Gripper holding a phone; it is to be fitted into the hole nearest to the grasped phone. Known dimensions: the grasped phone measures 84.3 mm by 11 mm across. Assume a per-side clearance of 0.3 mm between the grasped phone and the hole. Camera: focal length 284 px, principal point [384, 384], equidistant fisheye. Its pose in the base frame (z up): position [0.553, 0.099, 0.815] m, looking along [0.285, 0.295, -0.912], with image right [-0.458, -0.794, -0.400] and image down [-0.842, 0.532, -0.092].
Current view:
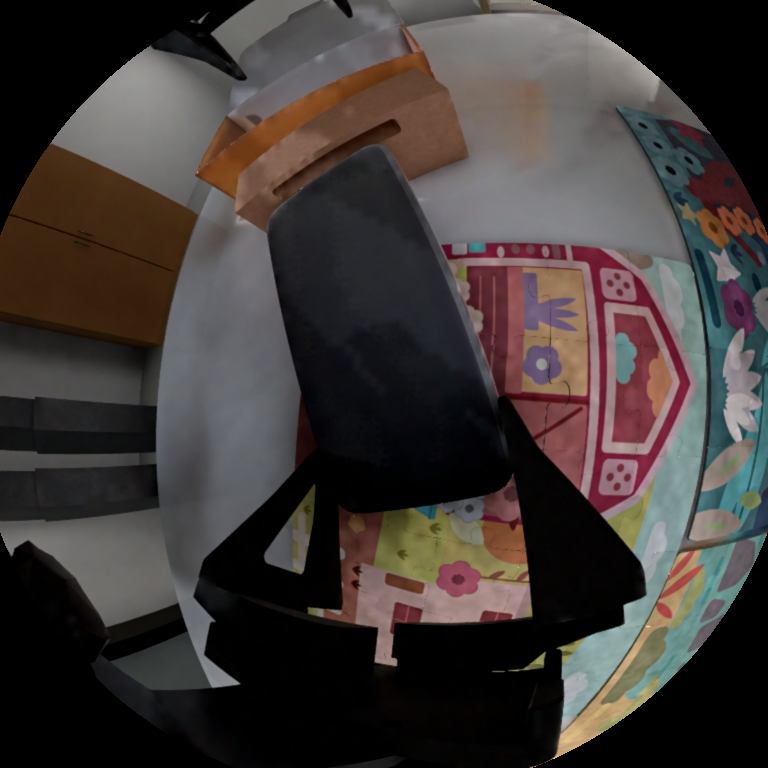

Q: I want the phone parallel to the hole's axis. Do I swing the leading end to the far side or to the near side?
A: Far side

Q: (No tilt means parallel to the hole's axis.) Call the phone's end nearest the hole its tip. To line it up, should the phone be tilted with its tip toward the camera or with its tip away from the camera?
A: Tilt it 7° with its tip away from the camera.

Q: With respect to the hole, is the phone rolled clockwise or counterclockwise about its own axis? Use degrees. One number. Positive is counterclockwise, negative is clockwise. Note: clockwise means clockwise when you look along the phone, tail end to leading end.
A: +4

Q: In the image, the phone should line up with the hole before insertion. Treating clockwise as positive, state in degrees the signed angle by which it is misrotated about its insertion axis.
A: -4°

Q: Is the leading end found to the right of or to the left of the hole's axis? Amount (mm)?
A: 10.0 mm left

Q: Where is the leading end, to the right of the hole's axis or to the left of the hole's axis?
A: Left

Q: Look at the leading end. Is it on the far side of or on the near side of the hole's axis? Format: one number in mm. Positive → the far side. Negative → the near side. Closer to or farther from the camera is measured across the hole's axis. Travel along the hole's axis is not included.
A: +6.0

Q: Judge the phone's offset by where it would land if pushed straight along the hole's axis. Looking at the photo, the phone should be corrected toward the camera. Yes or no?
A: Yes

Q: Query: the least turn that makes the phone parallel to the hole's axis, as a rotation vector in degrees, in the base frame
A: [2, 7, 0]

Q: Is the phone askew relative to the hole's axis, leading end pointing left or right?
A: Left

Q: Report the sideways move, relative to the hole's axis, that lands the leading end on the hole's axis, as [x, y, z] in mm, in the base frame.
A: [-2.7, -11.2, 2.0]

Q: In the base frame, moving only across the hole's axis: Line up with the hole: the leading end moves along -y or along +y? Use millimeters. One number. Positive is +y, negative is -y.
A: -11.2

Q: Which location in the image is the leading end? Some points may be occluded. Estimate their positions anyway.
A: [321, 181]

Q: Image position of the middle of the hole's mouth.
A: [333, 158]

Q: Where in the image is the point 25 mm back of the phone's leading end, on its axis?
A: [330, 209]

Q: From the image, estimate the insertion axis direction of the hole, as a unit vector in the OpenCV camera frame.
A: [-0.26, -0.94, 0.21]

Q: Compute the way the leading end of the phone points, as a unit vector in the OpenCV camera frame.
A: [-0.30, -0.95, 0.09]

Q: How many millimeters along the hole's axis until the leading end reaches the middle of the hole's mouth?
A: 12.2 mm

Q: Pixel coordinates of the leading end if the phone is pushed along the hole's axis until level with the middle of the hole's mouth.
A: [318, 170]
